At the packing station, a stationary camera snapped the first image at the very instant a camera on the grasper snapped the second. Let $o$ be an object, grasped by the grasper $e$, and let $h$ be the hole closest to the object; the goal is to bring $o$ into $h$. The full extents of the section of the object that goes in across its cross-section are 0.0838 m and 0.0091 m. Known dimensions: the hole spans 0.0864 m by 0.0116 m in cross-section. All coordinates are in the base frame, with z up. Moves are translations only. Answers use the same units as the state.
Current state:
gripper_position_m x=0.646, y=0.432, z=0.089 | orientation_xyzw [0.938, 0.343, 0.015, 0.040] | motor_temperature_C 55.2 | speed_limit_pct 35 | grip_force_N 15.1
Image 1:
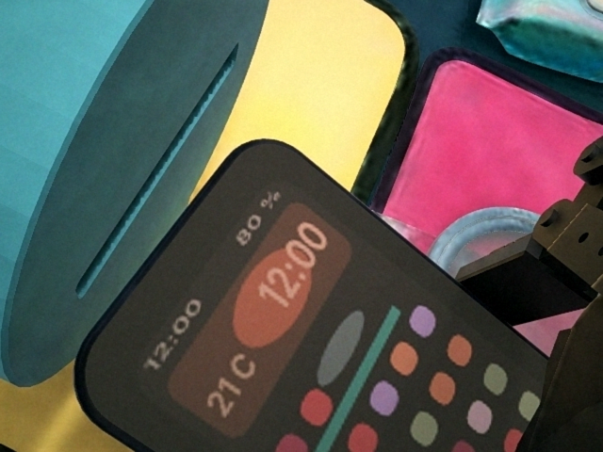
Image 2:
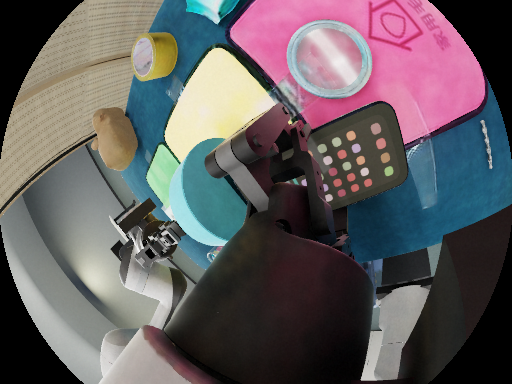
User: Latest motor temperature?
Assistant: 55.2 C
